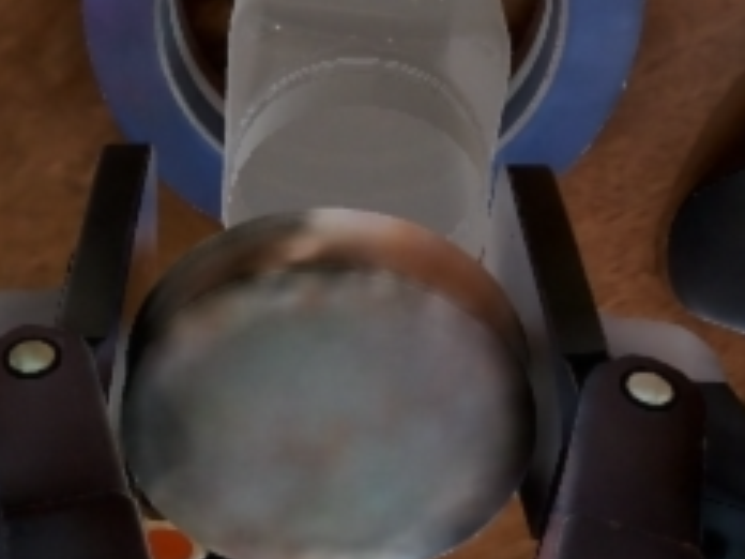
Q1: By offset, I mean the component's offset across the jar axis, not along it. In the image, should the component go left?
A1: No

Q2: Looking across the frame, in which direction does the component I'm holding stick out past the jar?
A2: To the left.

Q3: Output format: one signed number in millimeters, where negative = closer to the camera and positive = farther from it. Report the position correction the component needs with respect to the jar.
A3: 3

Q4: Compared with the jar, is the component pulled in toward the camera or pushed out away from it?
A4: Pulled in

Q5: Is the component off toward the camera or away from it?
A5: toward
